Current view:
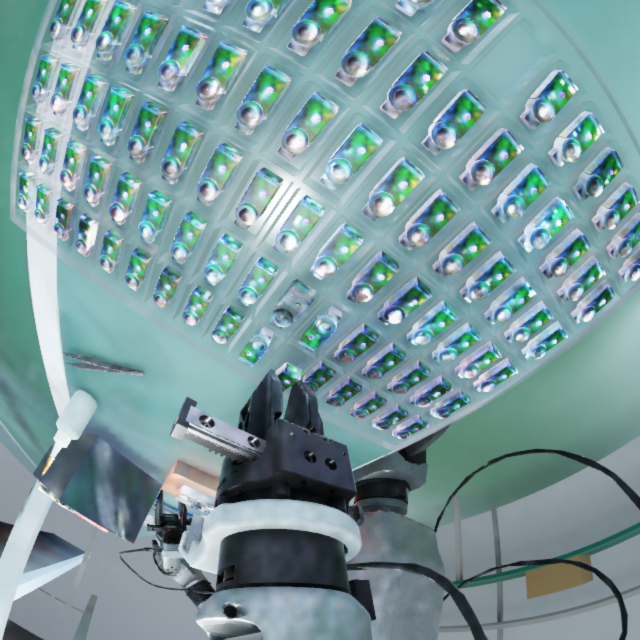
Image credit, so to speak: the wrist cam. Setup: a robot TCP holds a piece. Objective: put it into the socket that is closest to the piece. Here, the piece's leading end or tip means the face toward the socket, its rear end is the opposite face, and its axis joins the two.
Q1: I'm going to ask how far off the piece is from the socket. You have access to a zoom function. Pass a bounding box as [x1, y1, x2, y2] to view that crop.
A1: [220, 300, 330, 410]
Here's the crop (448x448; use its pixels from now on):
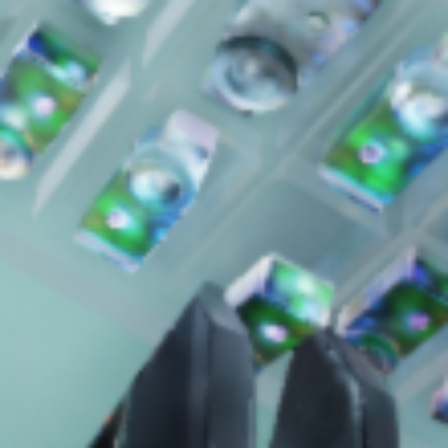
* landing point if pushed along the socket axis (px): (262, 286)
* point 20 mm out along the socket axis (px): (242, 365)
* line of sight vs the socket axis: 49.7°

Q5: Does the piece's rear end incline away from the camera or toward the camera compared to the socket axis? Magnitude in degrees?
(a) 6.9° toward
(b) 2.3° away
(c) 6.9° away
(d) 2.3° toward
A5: c

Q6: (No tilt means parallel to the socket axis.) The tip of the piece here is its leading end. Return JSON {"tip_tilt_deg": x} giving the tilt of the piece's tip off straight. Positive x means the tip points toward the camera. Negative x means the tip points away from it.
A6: {"tip_tilt_deg": 6.9}
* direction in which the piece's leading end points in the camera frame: [0.15, -0.71, 0.68]
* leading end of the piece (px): (256, 308)

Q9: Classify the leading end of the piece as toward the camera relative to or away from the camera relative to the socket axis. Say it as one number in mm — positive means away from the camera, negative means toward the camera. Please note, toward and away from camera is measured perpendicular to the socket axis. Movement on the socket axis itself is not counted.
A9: 4.1
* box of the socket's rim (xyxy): [158, 173, 390, 355]
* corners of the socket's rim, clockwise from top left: (276, 173), (390, 241), (262, 355), (158, 298)
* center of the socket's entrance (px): (268, 271)
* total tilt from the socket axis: 6.9°
